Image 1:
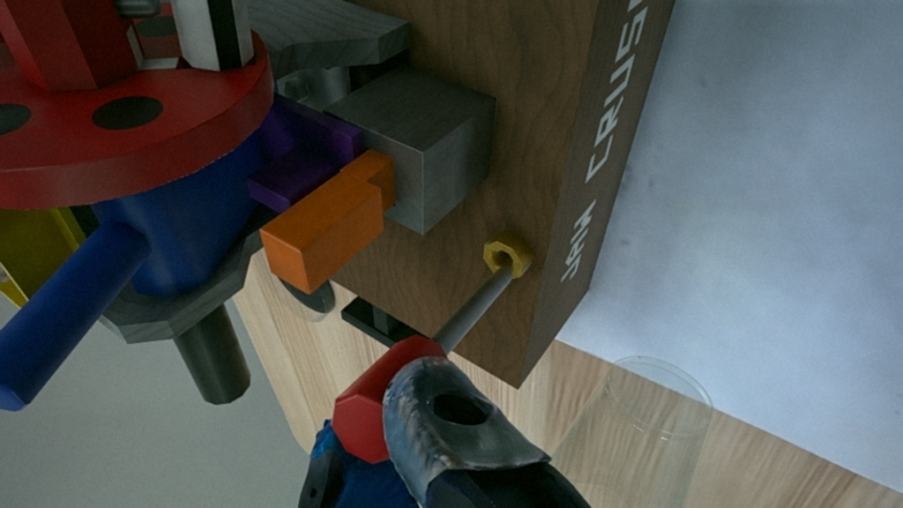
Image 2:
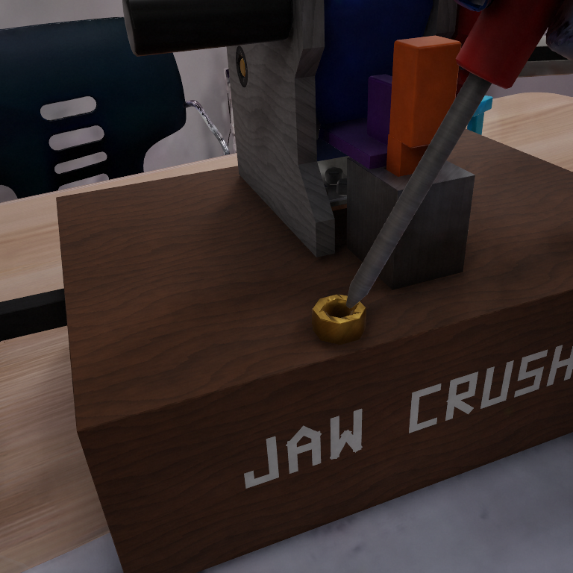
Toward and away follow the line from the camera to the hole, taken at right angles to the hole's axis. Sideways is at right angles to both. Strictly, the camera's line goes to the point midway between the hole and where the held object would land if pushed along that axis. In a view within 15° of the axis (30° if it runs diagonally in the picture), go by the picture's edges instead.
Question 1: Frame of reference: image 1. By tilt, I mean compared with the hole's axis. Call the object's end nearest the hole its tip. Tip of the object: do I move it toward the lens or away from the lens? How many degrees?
Toward the lens, 26°
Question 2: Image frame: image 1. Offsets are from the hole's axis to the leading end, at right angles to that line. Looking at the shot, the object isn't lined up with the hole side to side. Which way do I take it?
Left
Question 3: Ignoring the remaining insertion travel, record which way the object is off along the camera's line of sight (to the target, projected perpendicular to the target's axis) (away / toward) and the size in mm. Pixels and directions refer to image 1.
Toward, 2.8 mm
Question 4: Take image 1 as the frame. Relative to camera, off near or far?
Near
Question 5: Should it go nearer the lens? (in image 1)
No
